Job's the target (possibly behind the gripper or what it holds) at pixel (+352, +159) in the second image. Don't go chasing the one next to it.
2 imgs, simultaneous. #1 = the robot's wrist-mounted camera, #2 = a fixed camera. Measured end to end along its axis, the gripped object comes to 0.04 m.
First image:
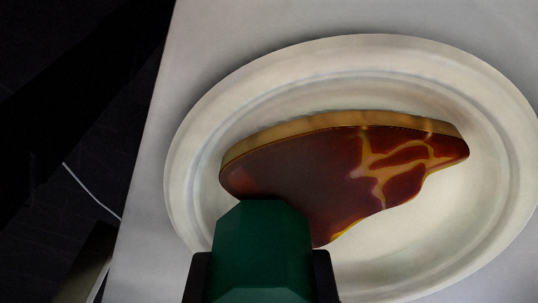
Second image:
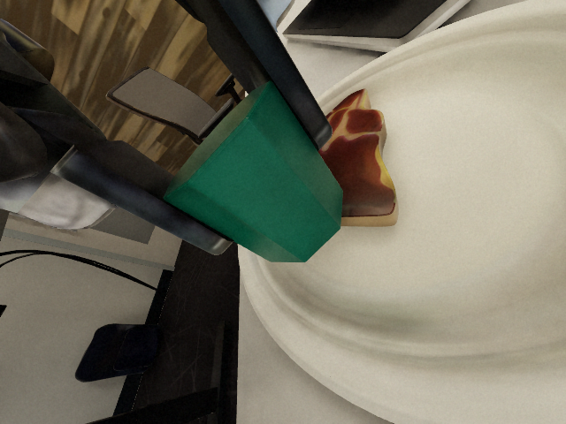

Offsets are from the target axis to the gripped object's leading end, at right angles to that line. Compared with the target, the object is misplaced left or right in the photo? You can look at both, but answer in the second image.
Left
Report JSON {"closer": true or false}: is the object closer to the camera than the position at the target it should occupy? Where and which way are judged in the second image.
{"closer": true}
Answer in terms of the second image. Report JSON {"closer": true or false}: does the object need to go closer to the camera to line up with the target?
{"closer": false}
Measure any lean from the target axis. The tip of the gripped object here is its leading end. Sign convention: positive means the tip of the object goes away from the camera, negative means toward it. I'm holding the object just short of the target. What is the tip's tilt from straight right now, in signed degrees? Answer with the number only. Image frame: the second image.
-6.4
